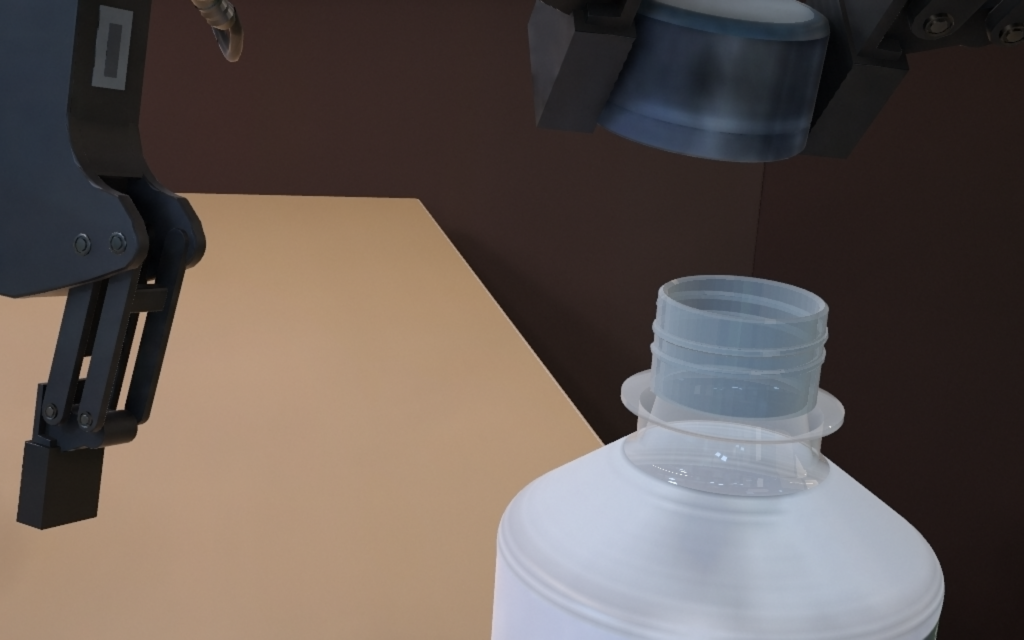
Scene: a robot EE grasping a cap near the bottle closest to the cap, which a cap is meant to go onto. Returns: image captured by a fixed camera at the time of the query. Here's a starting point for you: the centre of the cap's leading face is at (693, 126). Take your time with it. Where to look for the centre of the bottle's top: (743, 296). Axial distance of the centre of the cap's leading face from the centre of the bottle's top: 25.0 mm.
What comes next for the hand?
Tilt the cap's top 6° left and 7° away from the camera, pivoting on its leading end. Move the cap 9.5 mm right and 6.8 mm away from the camera. Then push it straight on.
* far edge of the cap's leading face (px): (699, 99)
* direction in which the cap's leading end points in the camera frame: [-0.15, 0.91, 0.40]
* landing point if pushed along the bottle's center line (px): (675, 301)
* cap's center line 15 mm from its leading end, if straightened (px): (704, 14)
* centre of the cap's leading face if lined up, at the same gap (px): (762, 124)
